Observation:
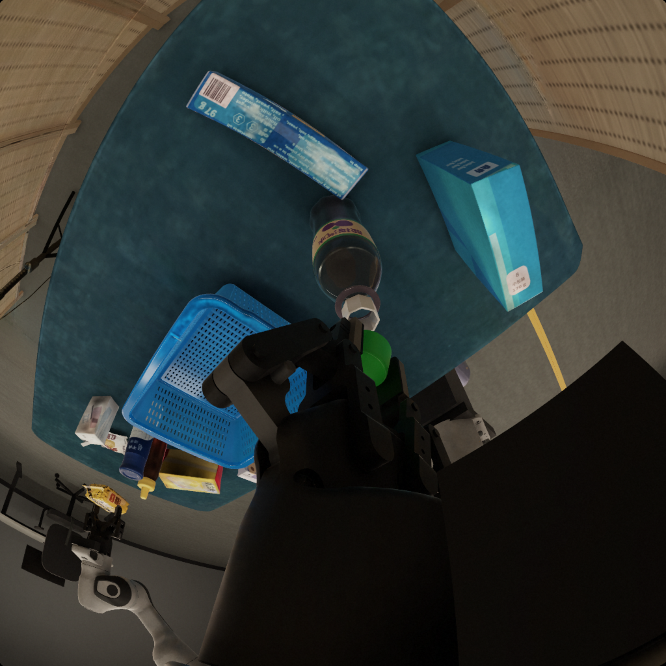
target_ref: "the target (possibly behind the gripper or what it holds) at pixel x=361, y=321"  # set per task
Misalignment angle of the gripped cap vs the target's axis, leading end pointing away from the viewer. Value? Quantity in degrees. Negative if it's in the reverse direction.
+8
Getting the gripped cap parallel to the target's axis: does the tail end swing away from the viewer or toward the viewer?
away
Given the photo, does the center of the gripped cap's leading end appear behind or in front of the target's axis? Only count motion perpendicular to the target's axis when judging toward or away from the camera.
in front
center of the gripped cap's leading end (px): [366, 350]
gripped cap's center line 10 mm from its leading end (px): [363, 360]
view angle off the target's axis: 38 degrees
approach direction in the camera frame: [-0.08, -0.62, 0.78]
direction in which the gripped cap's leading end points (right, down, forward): [0.26, -0.57, 0.78]
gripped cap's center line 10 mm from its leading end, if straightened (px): [369, 361]
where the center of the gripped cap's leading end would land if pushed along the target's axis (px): [359, 319]
